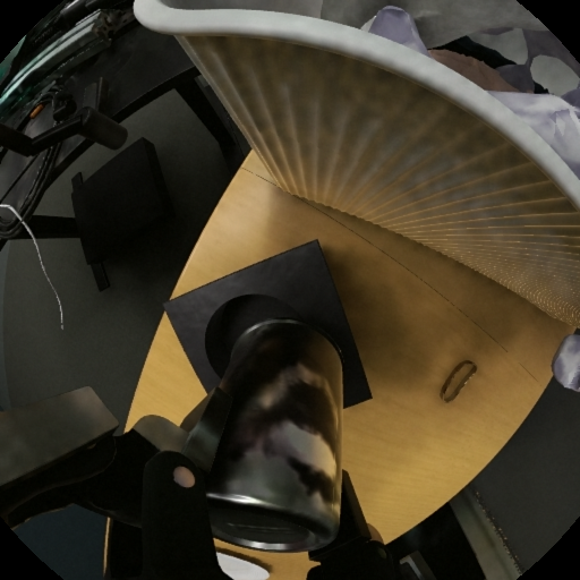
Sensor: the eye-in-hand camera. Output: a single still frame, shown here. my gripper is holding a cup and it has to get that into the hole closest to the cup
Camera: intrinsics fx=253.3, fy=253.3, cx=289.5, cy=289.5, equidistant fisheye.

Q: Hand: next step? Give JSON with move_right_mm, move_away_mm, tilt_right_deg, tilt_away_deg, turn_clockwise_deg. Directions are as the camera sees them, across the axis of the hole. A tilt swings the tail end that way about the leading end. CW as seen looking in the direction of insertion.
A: {"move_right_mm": -18.7, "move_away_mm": -5.1, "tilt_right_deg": 3, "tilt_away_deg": -7, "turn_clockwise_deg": 0}
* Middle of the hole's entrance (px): [257, 349]
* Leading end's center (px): [286, 370]
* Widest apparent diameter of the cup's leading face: 114 px
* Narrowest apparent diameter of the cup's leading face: 94 px
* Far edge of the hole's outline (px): [248, 395]
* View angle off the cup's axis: 35.0°
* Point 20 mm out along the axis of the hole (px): [252, 364]
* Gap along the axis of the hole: 8.3 mm
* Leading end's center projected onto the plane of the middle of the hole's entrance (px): [287, 364]
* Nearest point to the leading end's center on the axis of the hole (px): [255, 355]
